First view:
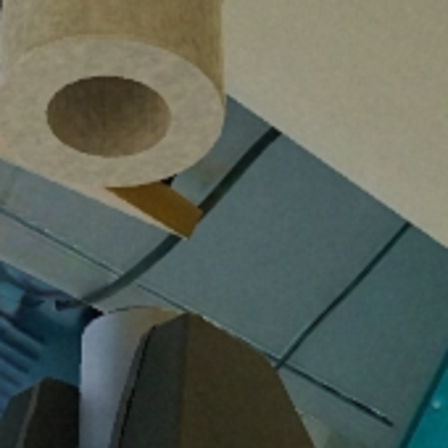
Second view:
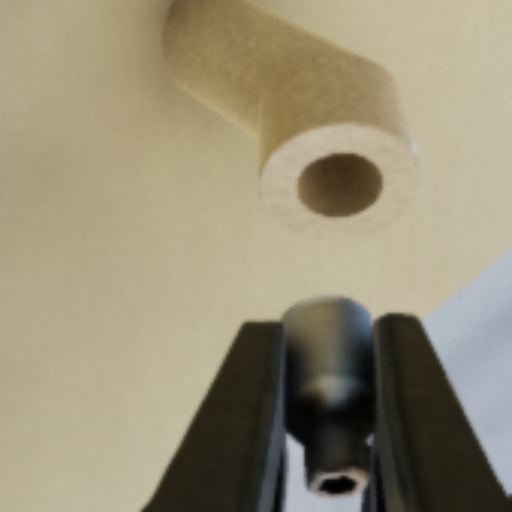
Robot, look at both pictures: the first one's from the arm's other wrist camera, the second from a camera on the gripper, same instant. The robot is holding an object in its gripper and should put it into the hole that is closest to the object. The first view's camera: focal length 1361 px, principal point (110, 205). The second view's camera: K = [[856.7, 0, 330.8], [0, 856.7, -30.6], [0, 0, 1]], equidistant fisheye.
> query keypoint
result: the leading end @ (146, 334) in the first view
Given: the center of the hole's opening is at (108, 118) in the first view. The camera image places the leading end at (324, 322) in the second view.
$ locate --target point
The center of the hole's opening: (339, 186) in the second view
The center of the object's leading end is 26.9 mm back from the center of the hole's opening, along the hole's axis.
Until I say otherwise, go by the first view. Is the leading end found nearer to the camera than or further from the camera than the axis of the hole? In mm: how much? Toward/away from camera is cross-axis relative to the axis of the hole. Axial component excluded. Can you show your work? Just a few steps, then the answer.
The first view: leading end at (146, 334), hole at (108, 118)
The second view: leading end at (324, 322), hole at (339, 186)
Let g be the gap along the axis, d the offset away from the first view's camera, and s the offset to the right in the first view
s ≈ 4.1 mm
In the first view it looks 19.7 mm out along the axis: 0.77 g + 0.64 d - 0.01 s = 19.7
In the second view it looks 17.0 mm out along the axis: 0.69 g - 0.5 d - 0.53 s = 17.0
Solving: g = 26.8 mm, d = -1.4 mm
So: nearer, 1.4 mm
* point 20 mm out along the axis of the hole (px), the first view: (104, 278)
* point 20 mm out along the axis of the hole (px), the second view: (351, 288)
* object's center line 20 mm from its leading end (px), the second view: (336, 459)
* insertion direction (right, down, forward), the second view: [-0.07, -0.48, 0.87]
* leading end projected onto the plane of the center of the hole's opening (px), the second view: (313, 179)
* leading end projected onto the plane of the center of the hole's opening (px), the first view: (148, 110)
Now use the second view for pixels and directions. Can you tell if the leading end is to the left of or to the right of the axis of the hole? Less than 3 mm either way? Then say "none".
left
